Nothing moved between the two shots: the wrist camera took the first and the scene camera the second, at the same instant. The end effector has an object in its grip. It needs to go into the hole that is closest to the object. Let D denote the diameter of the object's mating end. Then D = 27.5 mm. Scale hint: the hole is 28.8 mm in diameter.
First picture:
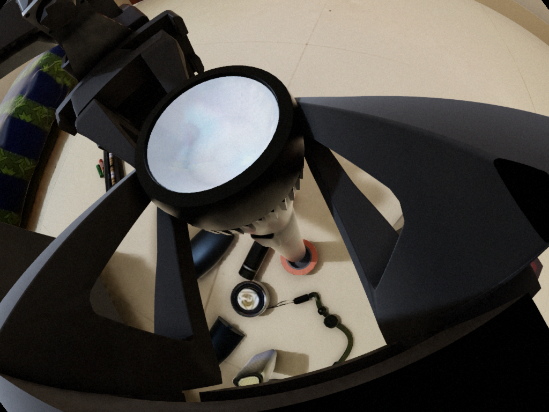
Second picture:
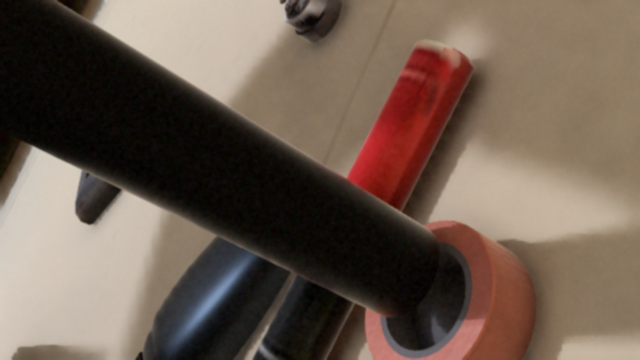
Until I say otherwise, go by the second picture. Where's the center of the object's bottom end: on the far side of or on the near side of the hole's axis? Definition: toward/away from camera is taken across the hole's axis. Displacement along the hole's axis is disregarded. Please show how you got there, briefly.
Leading end at (402, 270), hole at (423, 298)
Gap along the axis ≈ 4.7 mm
Pushed straight in, it lands at (414, 276)
Its miss has a component of 17.8 px to the far side
Scale that way ≈ 2.48 px/mm
Offset = 17.8 / 2.48 = 7.2 mm
Answer: Far side
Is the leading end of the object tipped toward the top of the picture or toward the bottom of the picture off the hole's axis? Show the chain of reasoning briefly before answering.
Leading end at (402, 270)
50 mm back along its center line: (263, 194)
If it were straight, that would be at (260, 200)
The difference has a component of 7.2 px toward the top of the picture
At about 4.14 px/mm, that's 7.2 / 4.14 = 1.7 mm
Its back end leans asin(1.7 / 50) = 2° that way, so its leading end points toward the bottom of the picture
Answer: Down
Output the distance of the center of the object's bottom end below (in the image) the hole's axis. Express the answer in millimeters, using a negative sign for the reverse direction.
-4.4
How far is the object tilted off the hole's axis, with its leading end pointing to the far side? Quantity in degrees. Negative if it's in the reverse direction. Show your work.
Leading end at (402, 270)
50 mm back along its center line: (263, 194)
If it were straight, that would be at (260, 200)
The difference has a component of 0.9 px to the far side
At about 1.92 px/mm, that's 0.9 / 1.92 = 0.5 mm
Its back end leans asin(0.5 / 50) = 1° that way, so its leading end points to the near side
Answer: -1
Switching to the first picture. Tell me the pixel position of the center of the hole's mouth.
(298, 256)
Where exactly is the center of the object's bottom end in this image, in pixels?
(294, 251)
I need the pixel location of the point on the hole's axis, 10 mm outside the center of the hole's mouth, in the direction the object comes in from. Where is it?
(298, 256)
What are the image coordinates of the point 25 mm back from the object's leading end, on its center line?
(292, 248)
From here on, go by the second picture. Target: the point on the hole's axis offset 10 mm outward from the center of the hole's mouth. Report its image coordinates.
(398, 286)
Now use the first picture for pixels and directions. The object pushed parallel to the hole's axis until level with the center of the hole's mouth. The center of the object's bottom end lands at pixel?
(294, 251)
